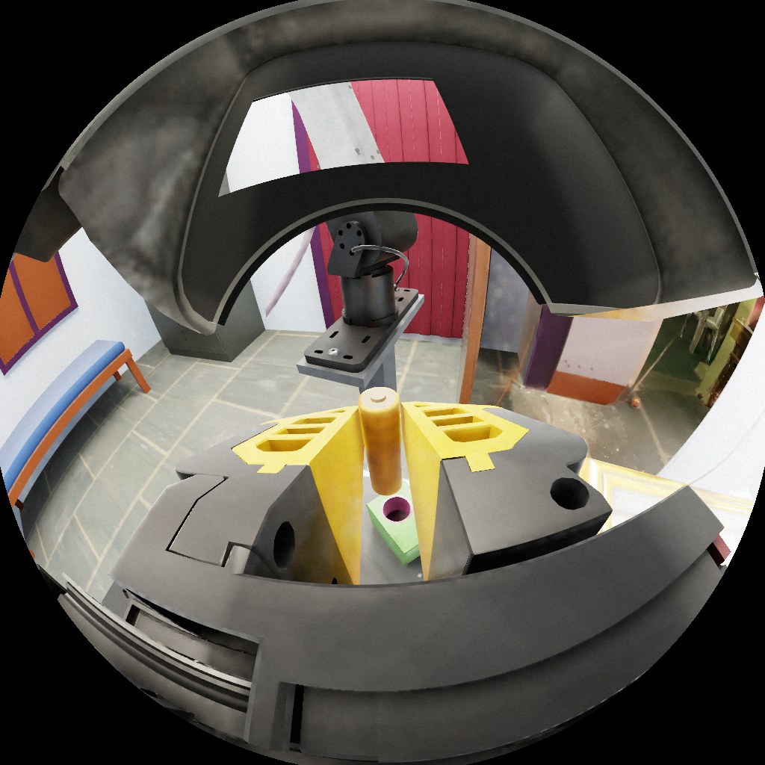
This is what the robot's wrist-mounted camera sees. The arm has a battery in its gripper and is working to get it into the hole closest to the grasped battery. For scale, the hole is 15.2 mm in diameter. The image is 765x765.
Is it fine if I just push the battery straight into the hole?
Not yet. Swing the battery's top 7 degrees toward the camera, pivoting on its lower end. Move the battery 3.6 mm right. Then guide it straight in.
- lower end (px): (387, 483)
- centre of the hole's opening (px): (396, 508)
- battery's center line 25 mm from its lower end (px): (383, 447)
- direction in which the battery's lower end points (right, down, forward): [0.07, 0.84, 0.54]
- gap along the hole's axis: 30.5 mm
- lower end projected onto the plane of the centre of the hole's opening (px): (390, 509)
